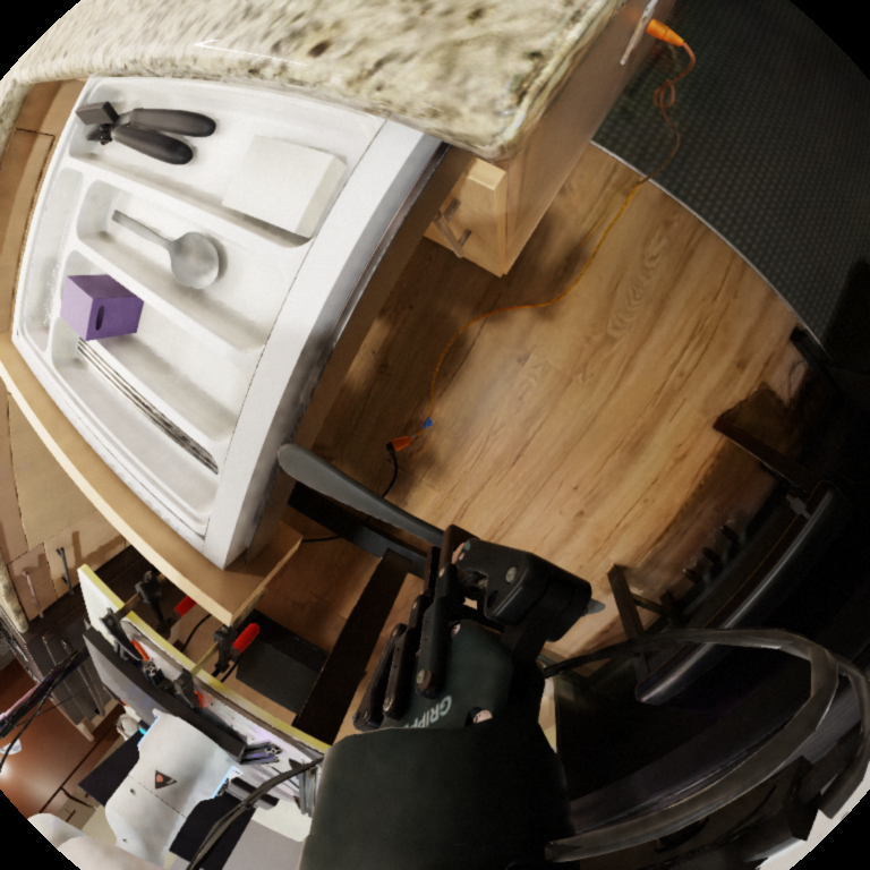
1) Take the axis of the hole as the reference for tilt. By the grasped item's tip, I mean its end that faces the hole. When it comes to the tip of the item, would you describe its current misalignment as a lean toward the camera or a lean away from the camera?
Toward

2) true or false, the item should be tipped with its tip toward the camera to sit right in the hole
false

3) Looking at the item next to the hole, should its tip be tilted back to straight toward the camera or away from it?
Its tip should be tilted back away from the camera.

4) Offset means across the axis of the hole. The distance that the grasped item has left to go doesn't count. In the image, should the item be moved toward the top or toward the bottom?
Bottom

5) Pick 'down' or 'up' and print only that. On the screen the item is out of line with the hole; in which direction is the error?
up

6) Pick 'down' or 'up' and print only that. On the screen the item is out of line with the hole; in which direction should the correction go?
down

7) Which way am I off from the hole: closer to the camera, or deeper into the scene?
Closer to the camera.
